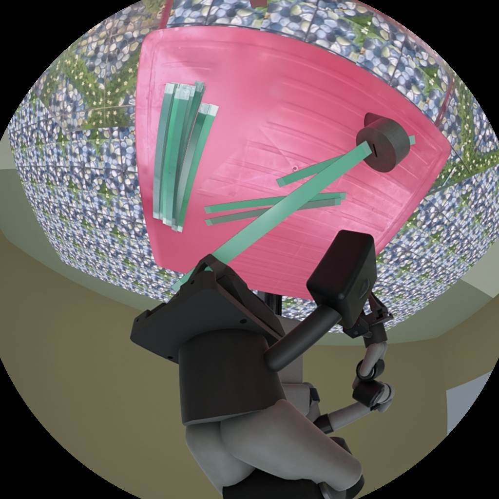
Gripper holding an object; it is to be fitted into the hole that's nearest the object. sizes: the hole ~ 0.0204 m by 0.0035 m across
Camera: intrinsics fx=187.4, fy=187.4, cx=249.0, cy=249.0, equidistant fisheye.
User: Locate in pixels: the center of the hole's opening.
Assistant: [375, 150]
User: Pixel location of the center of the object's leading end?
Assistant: [368, 146]
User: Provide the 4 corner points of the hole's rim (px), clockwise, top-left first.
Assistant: [372, 143], [374, 144], [377, 157], [375, 157]
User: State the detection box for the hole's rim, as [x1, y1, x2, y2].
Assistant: [372, 143, 377, 157]
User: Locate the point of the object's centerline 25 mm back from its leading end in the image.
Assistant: [358, 153]
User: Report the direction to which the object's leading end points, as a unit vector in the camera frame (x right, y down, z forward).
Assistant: [0.79, -0.61, -0.01]
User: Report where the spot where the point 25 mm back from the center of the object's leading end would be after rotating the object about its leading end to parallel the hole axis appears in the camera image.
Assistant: [358, 153]
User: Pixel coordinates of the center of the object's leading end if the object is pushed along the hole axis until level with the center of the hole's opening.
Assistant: [371, 144]
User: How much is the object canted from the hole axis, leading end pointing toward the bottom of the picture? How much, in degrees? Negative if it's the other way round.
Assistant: 0
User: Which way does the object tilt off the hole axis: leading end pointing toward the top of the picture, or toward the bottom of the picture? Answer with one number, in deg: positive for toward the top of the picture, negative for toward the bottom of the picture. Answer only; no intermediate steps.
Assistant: 0
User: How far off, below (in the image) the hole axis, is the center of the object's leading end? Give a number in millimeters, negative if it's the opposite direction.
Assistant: -9.4
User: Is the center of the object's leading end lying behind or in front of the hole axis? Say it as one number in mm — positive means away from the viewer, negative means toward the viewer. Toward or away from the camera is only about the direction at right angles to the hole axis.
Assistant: -2.6
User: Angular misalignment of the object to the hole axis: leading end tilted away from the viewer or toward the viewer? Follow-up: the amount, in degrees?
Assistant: 1° away
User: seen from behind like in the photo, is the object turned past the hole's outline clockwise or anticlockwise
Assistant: anticlockwise
